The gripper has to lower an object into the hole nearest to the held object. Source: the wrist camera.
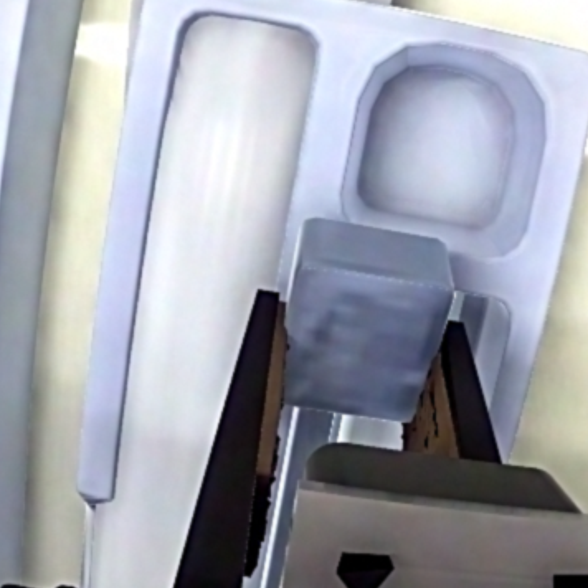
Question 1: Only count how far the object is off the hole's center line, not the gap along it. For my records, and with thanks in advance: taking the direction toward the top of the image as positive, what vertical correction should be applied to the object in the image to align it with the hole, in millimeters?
+26 mm
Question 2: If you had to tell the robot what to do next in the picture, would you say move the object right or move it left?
I'd say move it right.
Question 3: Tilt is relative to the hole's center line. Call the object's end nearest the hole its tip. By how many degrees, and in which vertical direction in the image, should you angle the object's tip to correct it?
20° down
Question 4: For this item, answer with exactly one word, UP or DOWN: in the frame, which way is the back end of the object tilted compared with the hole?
DOWN
